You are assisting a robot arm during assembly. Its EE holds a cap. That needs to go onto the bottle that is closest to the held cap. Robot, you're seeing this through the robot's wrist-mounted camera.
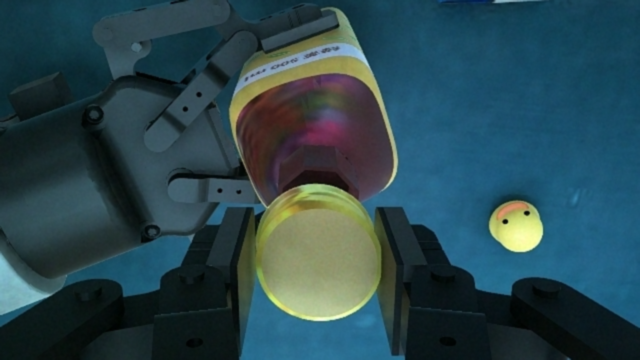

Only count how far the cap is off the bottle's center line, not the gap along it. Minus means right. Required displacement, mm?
-1.0 mm
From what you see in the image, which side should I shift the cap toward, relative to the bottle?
The right
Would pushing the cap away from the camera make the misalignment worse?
No
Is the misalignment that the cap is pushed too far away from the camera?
No
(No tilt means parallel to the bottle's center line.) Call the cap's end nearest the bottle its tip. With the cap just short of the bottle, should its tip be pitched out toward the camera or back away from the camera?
Out toward the camera
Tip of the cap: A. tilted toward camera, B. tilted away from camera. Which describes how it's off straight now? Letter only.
B
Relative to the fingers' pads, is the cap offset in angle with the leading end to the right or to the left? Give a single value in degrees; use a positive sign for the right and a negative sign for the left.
0
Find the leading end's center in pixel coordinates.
(315, 240)
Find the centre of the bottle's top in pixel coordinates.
(317, 203)
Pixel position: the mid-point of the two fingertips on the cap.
(315, 249)
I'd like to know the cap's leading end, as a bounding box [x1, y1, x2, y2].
[256, 183, 374, 296]
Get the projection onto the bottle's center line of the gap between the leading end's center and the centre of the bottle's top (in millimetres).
24.8
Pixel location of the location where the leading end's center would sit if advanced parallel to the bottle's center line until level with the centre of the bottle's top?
(314, 202)
